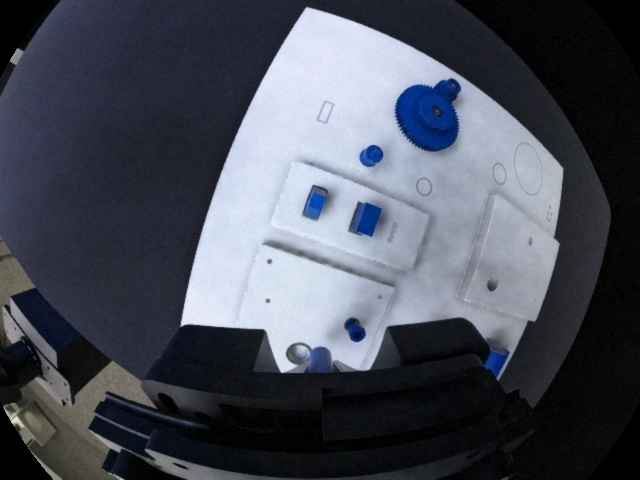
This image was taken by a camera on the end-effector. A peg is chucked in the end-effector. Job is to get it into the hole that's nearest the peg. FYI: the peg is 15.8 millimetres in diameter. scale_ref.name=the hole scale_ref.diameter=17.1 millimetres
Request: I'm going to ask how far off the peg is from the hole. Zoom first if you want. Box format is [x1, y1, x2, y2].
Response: [260, 290, 360, 390]
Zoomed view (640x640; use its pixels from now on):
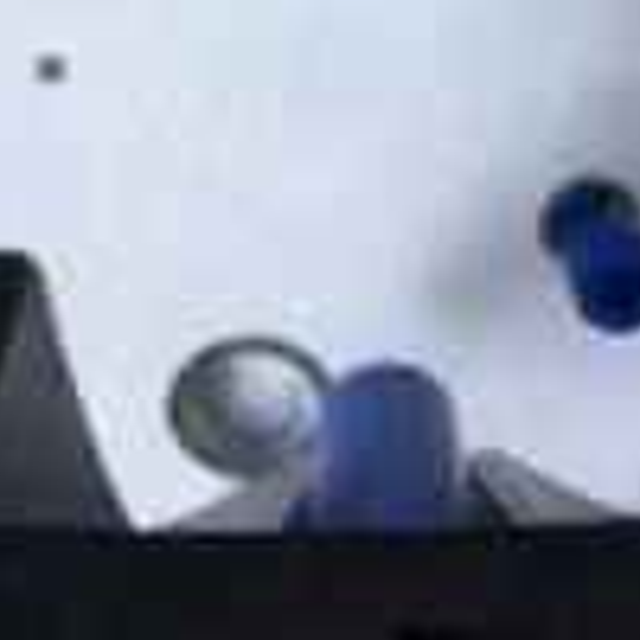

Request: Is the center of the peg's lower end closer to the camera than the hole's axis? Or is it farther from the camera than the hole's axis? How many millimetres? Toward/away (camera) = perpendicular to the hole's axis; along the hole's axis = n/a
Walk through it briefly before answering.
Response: Leading end at (387, 422), hole at (252, 410)
Gap along the axis ≈ 19.2 mm
Pushed straight in, it lands at (369, 343)
Its miss has a component of 51.0 px closer to the camera
Scale that way ≈ 6.59 px/mm
Offset = 51.0 / 6.59 = 7.7 mm
Answer: Closer, 7.7 mm

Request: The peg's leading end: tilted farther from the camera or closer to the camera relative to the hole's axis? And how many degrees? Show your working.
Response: If it were straight, the peg would be seen about 33° from end-on
It's seen about 22° from end-on
Its back end leans 33 - 22 = 11° closer to the camera, so its leading end points farther from the camera
Answer: Farther, 11°

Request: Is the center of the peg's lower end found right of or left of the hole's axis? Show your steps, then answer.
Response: Leading end at (387, 422), hole at (252, 410)
Gap along the axis ≈ 19.2 mm
Pushed straight in, it lands at (369, 343)
Its miss has a component of 125.5 px right
Scale that way ≈ 7.92 px/mm
Offset = 125.5 / 7.92 = 15.8 mm
Answer: Right
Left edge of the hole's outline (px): (185, 417)
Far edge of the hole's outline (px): (261, 463)
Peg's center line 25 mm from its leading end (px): (391, 512)
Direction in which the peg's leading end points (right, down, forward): [-0.02, 0.09, 1.00]
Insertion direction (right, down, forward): [-0.12, -0.10, 0.99]
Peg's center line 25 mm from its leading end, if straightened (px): (416, 548)
